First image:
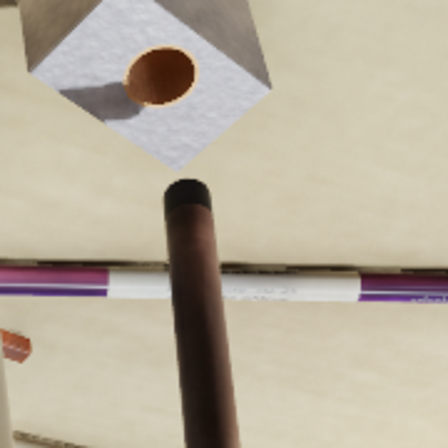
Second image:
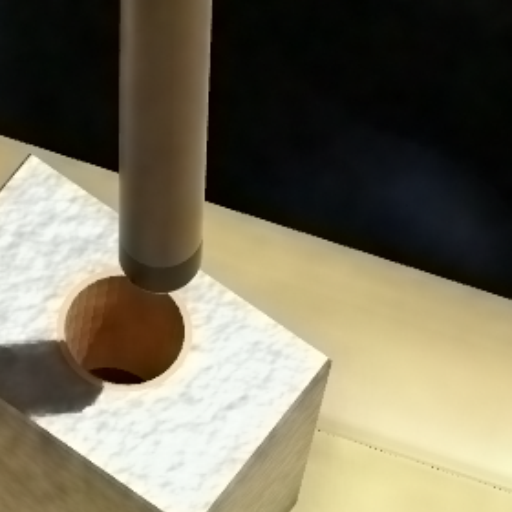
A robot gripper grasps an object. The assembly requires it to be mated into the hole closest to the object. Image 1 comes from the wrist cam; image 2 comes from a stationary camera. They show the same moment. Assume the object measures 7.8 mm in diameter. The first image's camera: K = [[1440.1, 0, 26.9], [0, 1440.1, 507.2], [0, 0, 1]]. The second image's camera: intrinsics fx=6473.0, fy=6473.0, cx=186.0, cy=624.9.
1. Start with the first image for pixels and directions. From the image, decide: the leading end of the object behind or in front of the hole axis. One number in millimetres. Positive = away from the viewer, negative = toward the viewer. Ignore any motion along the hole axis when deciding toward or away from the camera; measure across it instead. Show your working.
The first image: leading end at [186, 193], hole at [161, 76]
The second image: leading end at [160, 259], hole at [124, 329]
Let g be the gap along the axis, d the offset away from the first image's camera, and s the offset to the right in the first image
s ≈ 0.0 mm
In the first image it looks 18.8 mm out along the axis: 0.62 g + 0.78 d = 18.8
In the second image it looks 7.0 mm out along the axis: 0.43 g - 0.8 d + 0.43 s = 7.0
Solving: g = 24.7 mm, d = 4.5 mm
=> 4.5

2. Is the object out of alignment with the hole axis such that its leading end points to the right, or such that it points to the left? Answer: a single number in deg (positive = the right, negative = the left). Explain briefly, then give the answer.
Leading end at [186, 193]
30 mm back along its center line: [200, 329]
If it were straight, that would be at [214, 327]
The difference has a component of 14.5 px to the left
At about 6.69 px/mm, that's 14.5 / 6.69 = 2.2 mm
Its back end leans asin(2.2 / 30) = 4° that way, so its leading end points to the right
=> 4
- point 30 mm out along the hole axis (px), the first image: [186, 196]
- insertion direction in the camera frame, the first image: [-0.08, -0.81, 0.59]
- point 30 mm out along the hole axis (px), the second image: [149, 193]
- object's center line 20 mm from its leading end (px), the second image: [162, 166]
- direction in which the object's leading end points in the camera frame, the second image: [-0.01, 0.36, 0.93]
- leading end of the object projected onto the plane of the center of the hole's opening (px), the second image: [139, 369]
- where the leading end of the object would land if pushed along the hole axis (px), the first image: [165, 96]
